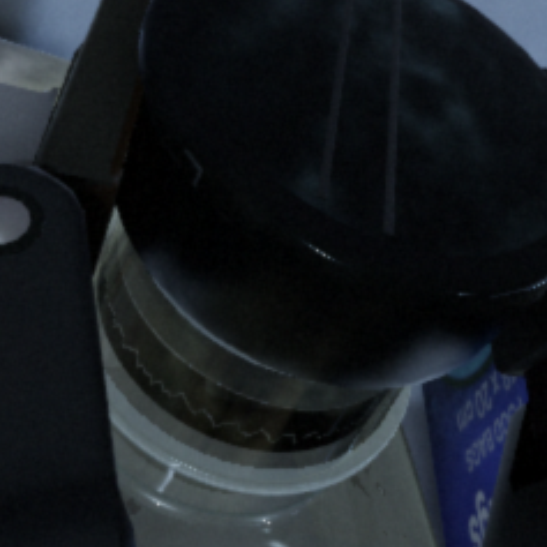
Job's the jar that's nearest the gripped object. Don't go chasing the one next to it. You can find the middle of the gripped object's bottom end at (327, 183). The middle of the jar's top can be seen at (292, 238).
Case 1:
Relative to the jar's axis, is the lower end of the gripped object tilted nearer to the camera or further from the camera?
Further
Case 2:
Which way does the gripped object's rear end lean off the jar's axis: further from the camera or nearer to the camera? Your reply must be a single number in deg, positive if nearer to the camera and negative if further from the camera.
+10
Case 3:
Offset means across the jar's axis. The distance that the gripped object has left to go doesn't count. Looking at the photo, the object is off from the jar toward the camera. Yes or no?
Yes
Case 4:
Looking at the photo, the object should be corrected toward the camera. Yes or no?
No
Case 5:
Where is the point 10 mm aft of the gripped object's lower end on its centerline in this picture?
(358, 132)
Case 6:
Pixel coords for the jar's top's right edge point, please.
(441, 324)
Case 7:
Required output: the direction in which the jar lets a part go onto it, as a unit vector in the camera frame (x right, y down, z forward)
[-0.42, 0.77, 0.48]
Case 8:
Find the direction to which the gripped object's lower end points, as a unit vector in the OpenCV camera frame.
[-0.39, 0.68, 0.63]
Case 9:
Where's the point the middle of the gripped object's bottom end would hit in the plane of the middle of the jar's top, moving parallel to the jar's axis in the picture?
(286, 254)
